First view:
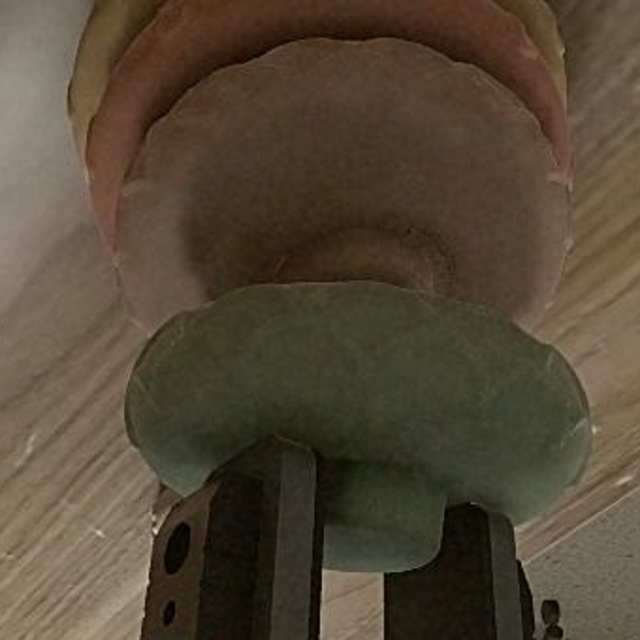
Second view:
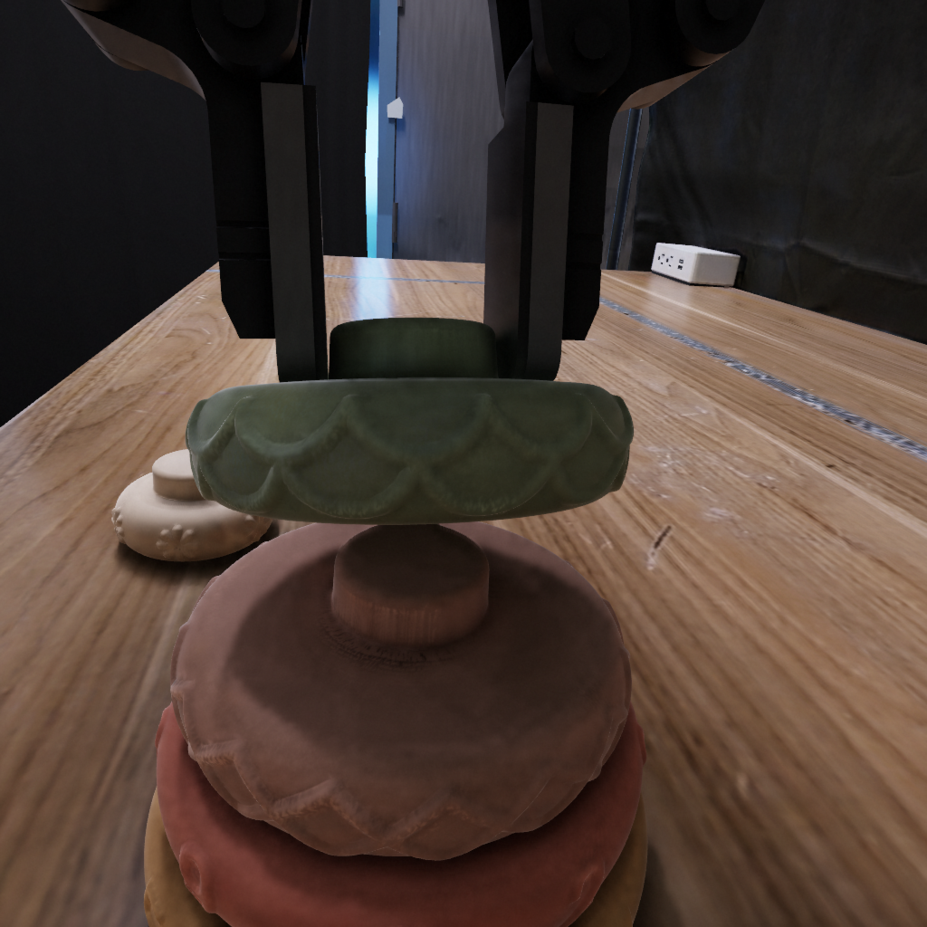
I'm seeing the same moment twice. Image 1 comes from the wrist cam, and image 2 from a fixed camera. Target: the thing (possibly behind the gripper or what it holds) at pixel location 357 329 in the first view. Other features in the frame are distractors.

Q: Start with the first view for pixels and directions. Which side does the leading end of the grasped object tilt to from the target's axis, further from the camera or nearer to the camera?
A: nearer

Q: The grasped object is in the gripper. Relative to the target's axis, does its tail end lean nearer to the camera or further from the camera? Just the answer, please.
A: further
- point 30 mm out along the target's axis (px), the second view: (420, 379)
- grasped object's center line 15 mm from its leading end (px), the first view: (355, 474)
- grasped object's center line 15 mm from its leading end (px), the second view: (414, 400)
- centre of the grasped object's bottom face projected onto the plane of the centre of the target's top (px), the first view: (356, 328)
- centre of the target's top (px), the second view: (412, 554)
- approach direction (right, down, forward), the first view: [-0.12, -0.75, 0.65]

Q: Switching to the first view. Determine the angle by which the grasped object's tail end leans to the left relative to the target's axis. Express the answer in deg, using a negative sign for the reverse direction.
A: +12
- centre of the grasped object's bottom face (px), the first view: (363, 381)
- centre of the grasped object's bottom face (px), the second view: (416, 494)

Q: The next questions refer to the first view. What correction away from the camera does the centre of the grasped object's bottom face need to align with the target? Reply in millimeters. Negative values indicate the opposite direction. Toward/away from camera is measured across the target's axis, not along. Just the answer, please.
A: 0
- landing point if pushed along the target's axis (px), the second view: (413, 554)
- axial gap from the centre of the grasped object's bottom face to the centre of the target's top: 11 mm
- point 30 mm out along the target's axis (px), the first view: (378, 484)
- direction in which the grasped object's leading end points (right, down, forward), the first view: [0.07, -0.90, 0.44]
